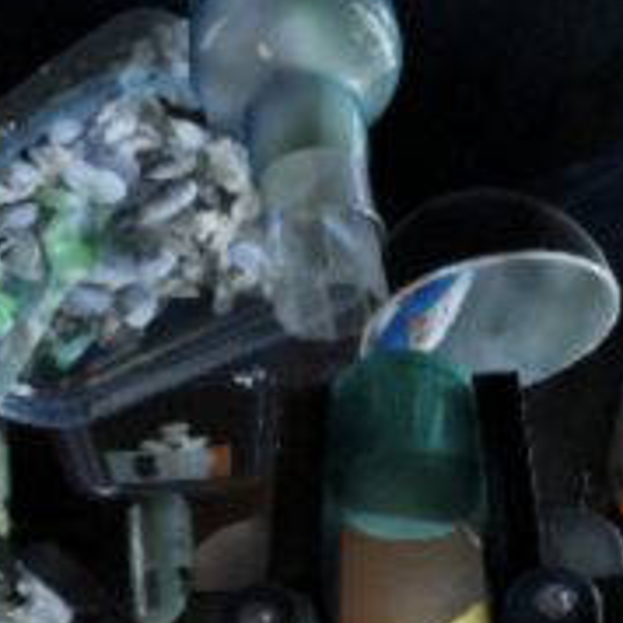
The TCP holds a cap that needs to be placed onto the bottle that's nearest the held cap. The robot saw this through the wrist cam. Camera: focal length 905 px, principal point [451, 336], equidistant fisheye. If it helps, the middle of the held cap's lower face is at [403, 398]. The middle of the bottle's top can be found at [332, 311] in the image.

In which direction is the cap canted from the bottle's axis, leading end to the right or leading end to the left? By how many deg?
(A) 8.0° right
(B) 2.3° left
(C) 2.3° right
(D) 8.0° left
A
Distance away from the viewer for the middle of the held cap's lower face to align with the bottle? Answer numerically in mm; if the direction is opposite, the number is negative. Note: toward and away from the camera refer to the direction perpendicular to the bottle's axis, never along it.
-1.6
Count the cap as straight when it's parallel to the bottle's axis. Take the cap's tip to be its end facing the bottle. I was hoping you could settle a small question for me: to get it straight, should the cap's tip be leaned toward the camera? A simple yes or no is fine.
Yes
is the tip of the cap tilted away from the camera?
yes
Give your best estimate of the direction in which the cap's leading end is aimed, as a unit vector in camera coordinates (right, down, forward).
[-0.05, -0.70, 0.71]
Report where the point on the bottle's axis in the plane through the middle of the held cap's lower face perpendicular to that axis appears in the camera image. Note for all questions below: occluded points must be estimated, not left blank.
[348, 404]
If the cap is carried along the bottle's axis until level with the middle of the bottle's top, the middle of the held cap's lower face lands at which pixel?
[385, 306]
